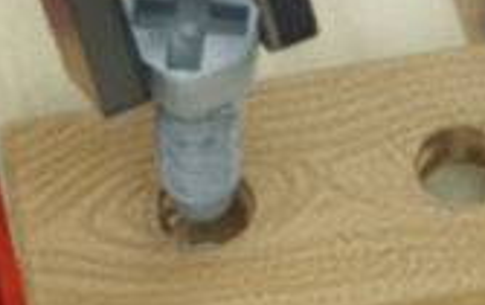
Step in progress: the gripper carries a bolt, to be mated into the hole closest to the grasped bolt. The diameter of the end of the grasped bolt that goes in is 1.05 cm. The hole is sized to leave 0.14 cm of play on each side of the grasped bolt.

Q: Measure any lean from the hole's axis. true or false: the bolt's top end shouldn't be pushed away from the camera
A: false
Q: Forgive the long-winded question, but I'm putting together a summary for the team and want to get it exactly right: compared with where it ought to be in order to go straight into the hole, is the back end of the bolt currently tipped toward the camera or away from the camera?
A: Toward
